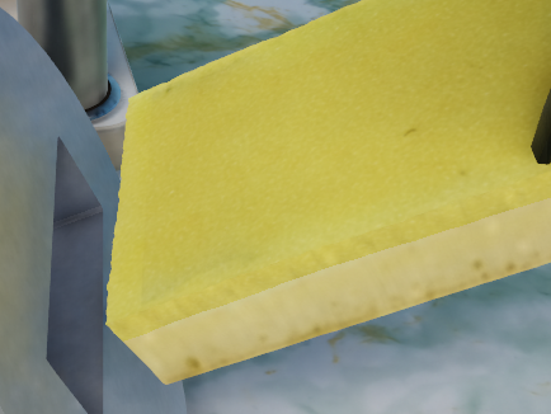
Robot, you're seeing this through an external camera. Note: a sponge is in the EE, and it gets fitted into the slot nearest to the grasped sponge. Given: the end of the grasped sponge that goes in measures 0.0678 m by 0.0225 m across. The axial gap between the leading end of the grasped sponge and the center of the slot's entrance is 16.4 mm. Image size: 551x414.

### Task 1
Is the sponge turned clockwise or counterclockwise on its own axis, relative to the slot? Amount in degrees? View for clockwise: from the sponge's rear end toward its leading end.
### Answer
1 deg counterclockwise

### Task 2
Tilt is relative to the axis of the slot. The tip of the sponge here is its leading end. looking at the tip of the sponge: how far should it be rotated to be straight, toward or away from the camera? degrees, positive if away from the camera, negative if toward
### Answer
-8°

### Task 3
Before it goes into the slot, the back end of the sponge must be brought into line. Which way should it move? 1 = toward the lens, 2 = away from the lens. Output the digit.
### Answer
2

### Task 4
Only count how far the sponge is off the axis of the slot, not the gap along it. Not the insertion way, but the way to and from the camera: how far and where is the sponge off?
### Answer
2.5 mm too close to the camera

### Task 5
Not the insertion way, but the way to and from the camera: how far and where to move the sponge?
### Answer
2.5 mm farther from the camera

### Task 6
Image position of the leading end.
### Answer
(141, 231)

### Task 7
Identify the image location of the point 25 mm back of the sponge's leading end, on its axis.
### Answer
(249, 192)

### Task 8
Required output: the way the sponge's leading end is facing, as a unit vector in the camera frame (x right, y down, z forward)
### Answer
[-0.92, 0.33, 0.22]

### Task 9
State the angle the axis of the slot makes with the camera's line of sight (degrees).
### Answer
72

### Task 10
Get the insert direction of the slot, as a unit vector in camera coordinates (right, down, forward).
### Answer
[-0.94, 0.33, 0.09]

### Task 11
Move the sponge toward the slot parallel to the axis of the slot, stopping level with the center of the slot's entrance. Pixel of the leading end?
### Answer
(69, 257)

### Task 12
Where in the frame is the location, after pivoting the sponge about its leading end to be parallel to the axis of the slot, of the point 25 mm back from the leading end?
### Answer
(252, 191)

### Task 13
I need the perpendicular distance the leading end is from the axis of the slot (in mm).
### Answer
4.4
